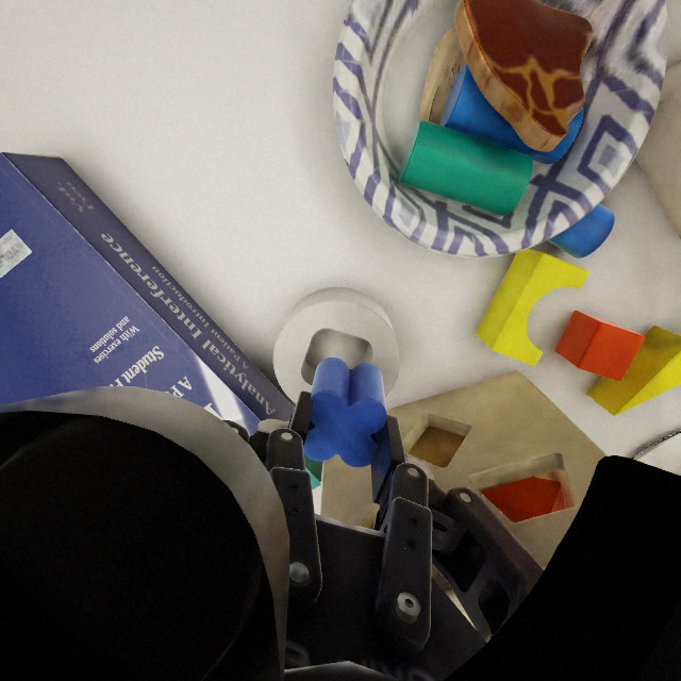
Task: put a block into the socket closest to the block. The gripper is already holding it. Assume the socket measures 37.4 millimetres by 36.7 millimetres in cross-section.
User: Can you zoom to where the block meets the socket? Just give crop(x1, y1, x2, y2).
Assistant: crop(250, 260, 410, 420)
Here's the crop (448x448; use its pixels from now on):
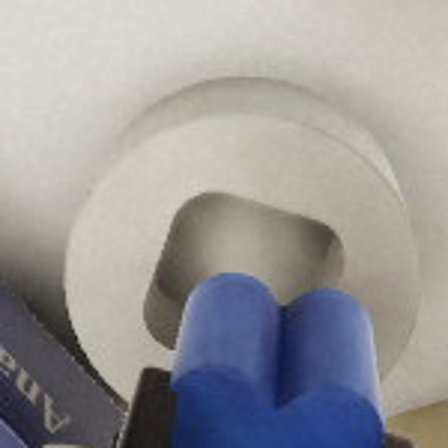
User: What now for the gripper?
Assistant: Swing the block's tail end 2° right, pivoting on its leading end. Twist it 8° clockwise, as seen from its tail end. Move the block 5.3 mm left and 8.4 mm to the near side. Then guide it straight in.
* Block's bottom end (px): (269,365)
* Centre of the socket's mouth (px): (243,286)
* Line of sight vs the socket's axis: 23°
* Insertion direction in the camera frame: [0.01, -0.34, 0.94]
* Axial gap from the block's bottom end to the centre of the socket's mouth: 19.3 mm
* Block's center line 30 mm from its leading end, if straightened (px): (270,445)
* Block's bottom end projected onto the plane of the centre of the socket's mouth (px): (268,323)
